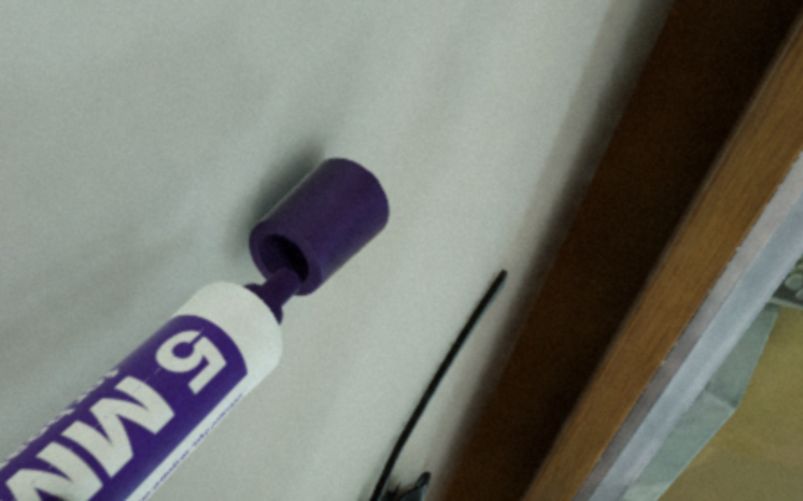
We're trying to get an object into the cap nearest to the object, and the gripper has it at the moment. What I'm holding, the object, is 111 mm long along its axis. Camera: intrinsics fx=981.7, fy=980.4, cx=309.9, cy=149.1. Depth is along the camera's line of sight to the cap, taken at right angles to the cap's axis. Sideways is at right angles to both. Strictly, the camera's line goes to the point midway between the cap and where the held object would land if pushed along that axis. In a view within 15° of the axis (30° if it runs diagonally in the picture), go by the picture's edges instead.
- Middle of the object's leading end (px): [293, 275]
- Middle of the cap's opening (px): [283, 259]
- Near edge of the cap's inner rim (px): [297, 246]
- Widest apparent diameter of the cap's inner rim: 60 px
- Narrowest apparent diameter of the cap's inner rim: 38 px
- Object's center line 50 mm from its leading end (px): [114, 444]
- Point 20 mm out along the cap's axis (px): [217, 321]
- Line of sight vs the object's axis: 41 degrees
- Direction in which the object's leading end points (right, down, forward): [0.46, -0.35, 0.82]
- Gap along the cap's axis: 7.9 mm
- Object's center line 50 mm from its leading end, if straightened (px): [91, 470]
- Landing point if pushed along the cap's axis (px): [318, 251]

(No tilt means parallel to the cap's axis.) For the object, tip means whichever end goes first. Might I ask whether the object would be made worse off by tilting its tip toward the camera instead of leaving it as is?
No

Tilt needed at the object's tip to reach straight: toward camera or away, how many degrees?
Toward, 10°

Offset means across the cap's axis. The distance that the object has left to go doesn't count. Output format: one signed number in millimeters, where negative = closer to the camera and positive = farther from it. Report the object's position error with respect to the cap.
-8.9
